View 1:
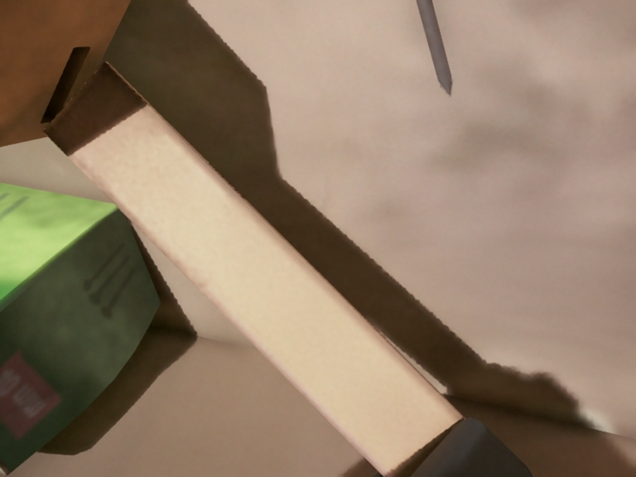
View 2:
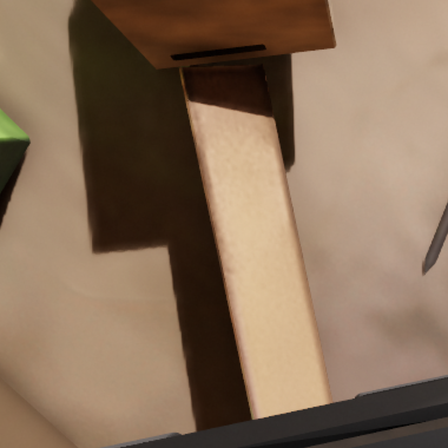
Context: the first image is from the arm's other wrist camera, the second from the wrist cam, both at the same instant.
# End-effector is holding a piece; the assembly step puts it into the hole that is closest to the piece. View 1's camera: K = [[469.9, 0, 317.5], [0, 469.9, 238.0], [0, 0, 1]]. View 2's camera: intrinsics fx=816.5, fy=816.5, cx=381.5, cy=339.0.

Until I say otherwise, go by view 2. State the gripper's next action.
Tilt the piece's back end 5° to the left, pivoting on its leading end. Turn it 29° anticlockwise, as seen from its back end. Then slide it straight in.
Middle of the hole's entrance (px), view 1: (64, 86)
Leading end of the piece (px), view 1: (75, 97)
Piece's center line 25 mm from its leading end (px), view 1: (164, 186)
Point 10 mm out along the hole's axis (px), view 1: (98, 125)
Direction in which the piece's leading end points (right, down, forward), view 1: [-0.71, -0.70, 0.04]
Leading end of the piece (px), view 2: (222, 66)
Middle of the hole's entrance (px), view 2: (218, 52)
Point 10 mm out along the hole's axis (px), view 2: (224, 99)
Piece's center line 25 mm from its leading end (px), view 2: (245, 181)
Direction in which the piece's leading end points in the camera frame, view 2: [-0.20, -0.98, -0.02]
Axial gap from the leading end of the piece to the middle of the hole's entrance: 3 mm
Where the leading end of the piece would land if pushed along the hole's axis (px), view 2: (220, 52)
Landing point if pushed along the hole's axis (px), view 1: (65, 85)

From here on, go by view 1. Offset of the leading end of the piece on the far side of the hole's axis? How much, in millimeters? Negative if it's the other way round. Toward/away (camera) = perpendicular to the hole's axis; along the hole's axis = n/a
0

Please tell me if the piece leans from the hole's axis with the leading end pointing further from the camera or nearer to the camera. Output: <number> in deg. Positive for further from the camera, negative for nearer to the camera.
4

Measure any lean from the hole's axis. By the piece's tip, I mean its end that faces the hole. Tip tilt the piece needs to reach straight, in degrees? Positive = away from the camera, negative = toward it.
-4°
